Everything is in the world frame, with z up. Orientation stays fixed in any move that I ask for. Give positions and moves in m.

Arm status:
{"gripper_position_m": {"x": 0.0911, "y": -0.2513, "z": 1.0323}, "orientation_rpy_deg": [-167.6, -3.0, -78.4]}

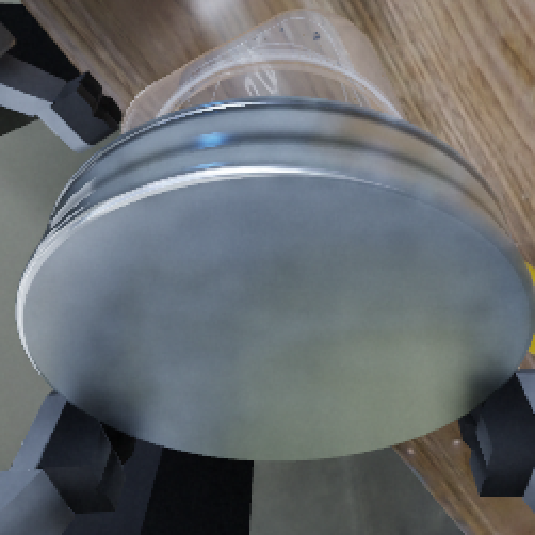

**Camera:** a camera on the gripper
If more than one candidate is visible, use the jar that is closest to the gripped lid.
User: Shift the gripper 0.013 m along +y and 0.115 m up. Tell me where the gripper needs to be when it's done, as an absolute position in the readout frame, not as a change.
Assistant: {"x": 0.0911, "y": -0.2383, "z": 1.1473}
